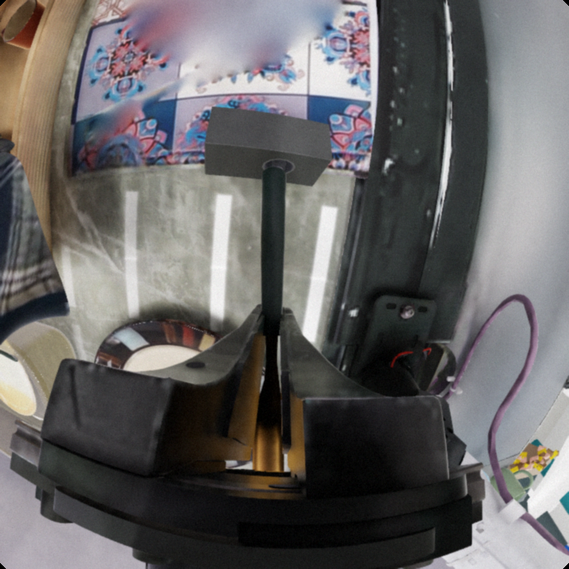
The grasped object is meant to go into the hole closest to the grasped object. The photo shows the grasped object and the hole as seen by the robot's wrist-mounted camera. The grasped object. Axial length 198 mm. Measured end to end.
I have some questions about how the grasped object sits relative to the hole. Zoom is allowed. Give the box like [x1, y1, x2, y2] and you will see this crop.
[200, 110, 330, 240]
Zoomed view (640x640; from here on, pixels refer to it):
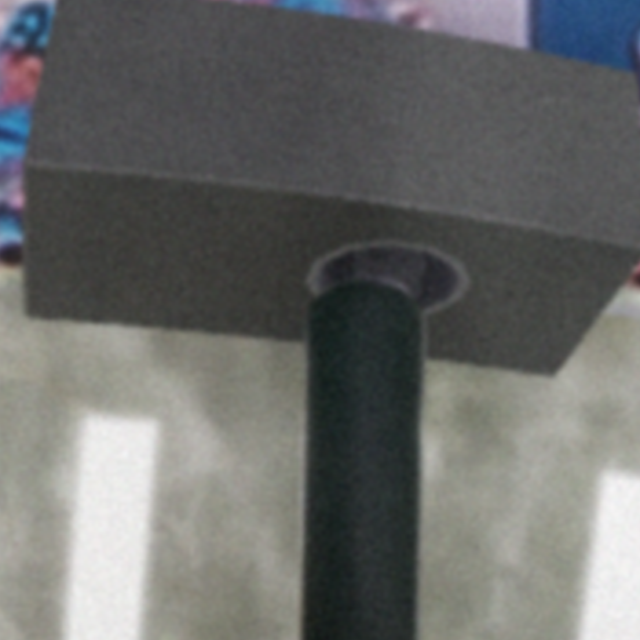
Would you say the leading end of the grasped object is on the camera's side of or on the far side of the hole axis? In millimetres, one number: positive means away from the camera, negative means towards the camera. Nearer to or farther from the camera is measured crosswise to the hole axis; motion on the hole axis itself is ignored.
-10.7
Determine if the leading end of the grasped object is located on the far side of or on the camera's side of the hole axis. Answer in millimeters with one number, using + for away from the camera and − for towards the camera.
-10.7
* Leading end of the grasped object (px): (366, 290)
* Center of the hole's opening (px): (387, 281)
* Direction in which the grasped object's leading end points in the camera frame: [0.01, -0.99, 0.16]
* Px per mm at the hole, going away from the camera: 4.4
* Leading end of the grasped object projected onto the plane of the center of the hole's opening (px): (368, 231)
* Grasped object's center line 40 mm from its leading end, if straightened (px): (357, 618)
